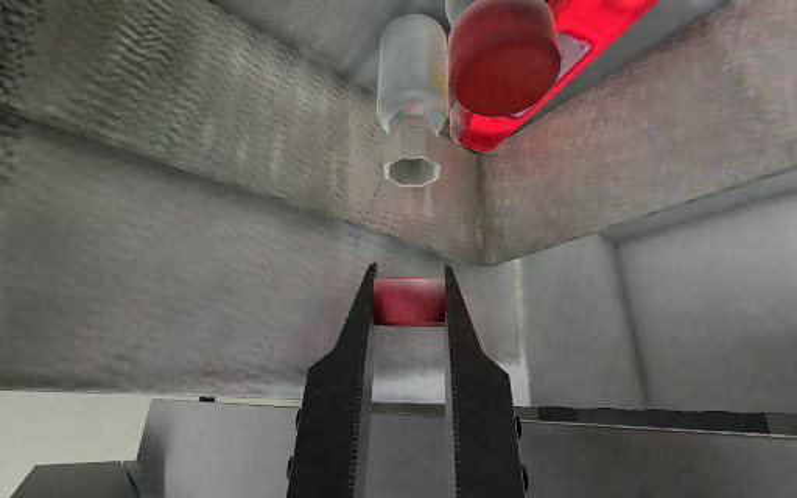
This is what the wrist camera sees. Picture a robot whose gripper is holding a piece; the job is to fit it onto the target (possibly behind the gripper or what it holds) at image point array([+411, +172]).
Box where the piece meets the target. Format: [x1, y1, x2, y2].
[280, 100, 520, 340]
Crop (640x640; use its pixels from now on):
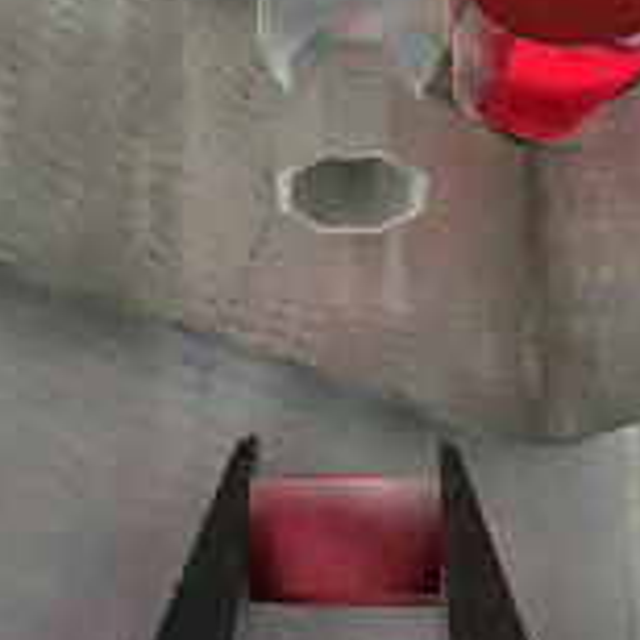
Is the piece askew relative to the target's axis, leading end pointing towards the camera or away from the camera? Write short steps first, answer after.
If it were straight, the piece would be seen about 72° from end-on
It's seen about 85° from end-on
Its back end leans 85 - 72 = 13° away from the camera, so its leading end points towards the camera
Answer: towards
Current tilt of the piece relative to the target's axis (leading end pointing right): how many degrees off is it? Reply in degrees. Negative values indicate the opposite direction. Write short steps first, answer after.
Leading end at (346, 482)
10 mm back along its center line: (345, 575)
If it were straight, that would be at (345, 572)
The difference has a component of 0.5 px right
At about 9.34 px/mm, that's 0.5 / 9.34 = 0.1 mm
Its back end leans asin(0.1 / 10) = 1° that way, so its leading end points left
Answer: -1
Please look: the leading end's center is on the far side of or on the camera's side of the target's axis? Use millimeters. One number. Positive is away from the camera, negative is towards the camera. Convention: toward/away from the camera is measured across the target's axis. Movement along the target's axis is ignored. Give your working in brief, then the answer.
Leading end at (346, 482), target at (350, 194)
Gap along the axis ≈ 30.8 mm
Pushed straight on, it lands at (350, 240)
Its miss has a component of 46.3 px away from the camera
Scale that way ≈ 4.68 px/mm
Offset = 46.3 / 4.68 = 9.9 mm
Answer: 9.9
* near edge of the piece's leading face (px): (346, 471)
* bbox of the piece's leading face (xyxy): [242, 471, 450, 491]
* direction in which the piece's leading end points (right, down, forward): [0.01, -0.98, 0.18]
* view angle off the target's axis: 56°
